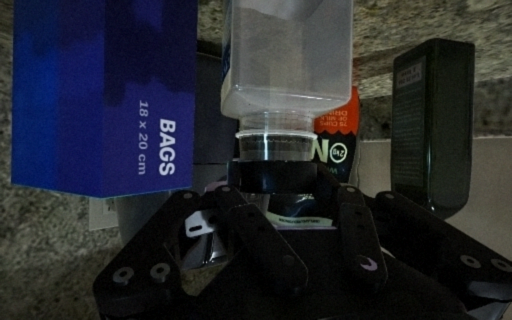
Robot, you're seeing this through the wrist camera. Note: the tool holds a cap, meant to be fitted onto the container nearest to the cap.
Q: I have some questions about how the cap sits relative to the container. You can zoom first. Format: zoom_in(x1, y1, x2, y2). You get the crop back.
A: zoom_in(190, 120, 340, 270)
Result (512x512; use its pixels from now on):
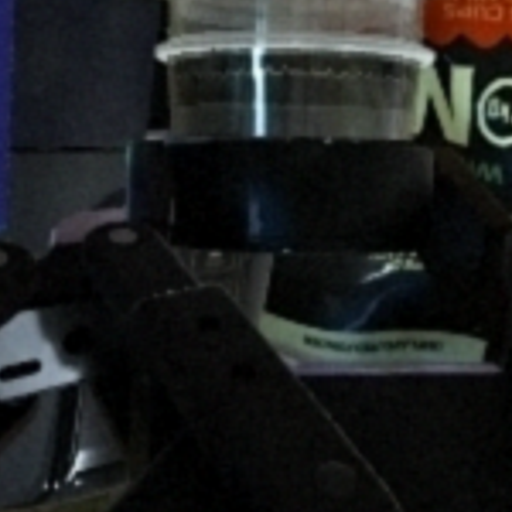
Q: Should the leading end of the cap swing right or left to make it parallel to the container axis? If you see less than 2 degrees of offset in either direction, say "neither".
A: neither
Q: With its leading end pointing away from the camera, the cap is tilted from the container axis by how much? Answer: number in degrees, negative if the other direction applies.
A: +3.2
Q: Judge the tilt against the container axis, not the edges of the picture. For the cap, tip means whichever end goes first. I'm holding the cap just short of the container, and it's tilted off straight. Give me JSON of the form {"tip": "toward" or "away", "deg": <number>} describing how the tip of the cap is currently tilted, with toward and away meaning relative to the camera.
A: {"tip": "away", "deg": 3.2}
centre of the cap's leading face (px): (294, 148)
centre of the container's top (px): (291, 137)
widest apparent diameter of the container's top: 243 px
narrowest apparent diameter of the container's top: 3 px
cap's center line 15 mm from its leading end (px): (293, 222)
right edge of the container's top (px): (414, 140)
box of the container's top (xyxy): [171, 133, 414, 140]
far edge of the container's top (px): (291, 138)
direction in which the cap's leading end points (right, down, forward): [0.02, -1.00, 0.06]
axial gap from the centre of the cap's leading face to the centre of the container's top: 2.3 mm
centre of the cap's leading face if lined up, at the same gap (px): (290, 148)
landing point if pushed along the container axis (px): (294, 137)
